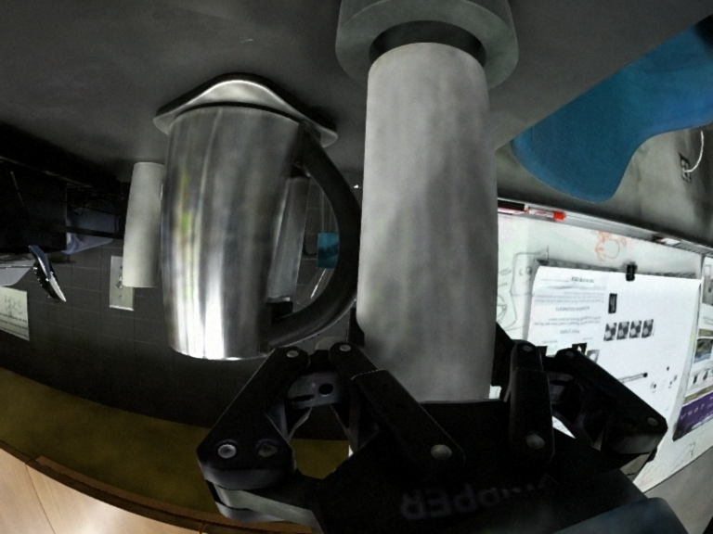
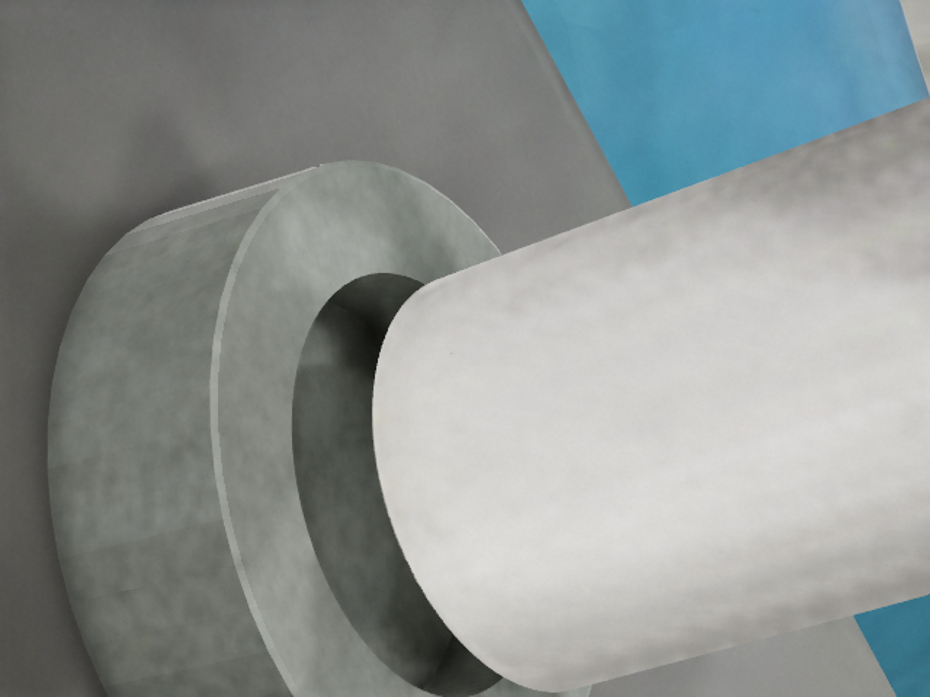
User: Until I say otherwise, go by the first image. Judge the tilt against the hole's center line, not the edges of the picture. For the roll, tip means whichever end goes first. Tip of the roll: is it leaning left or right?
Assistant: Left.
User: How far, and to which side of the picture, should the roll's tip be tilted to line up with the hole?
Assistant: 2° to the right
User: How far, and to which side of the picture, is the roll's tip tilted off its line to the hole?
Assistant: 2° to the left
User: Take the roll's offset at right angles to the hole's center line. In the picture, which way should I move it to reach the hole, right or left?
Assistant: right
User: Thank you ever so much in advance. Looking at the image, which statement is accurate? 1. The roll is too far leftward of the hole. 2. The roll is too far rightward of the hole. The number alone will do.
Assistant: 1
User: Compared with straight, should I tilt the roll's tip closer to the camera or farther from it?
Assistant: Closer to the camera.
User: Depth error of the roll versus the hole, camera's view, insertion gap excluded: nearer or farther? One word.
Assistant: farther
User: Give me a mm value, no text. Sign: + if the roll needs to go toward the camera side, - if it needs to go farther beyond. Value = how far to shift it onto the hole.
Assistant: 3.5
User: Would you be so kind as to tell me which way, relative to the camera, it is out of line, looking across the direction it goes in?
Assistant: Away from the camera
